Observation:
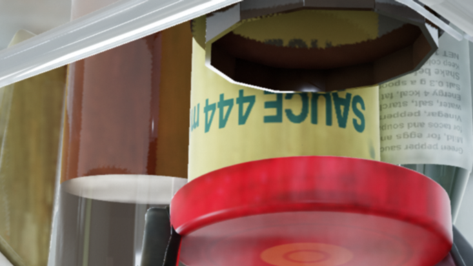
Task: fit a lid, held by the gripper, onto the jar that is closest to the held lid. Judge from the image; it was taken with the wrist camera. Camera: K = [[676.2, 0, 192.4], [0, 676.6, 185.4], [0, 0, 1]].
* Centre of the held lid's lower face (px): (305, 211)
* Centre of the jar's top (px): (316, 58)
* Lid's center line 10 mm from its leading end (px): (306, 252)
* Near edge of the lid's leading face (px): (303, 154)
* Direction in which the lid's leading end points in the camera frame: [0.04, -0.93, 0.38]
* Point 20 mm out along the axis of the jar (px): (317, 135)

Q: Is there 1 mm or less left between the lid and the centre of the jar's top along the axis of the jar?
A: No
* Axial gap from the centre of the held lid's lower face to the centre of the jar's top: 39.3 mm
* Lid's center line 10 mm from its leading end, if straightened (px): (305, 254)
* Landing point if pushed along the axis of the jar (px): (304, 53)

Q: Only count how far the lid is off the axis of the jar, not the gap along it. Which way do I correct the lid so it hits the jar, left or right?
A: right

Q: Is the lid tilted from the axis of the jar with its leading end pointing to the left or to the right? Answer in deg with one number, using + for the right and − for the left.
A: -0.8

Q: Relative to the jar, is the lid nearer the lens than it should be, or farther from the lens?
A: Nearer

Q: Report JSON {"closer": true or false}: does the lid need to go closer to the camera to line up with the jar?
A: {"closer": false}

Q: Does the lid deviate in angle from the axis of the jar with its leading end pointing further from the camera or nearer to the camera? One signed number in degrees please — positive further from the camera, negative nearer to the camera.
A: 11.9

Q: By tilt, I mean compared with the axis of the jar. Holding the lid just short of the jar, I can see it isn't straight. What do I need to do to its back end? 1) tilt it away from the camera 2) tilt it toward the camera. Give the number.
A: 1
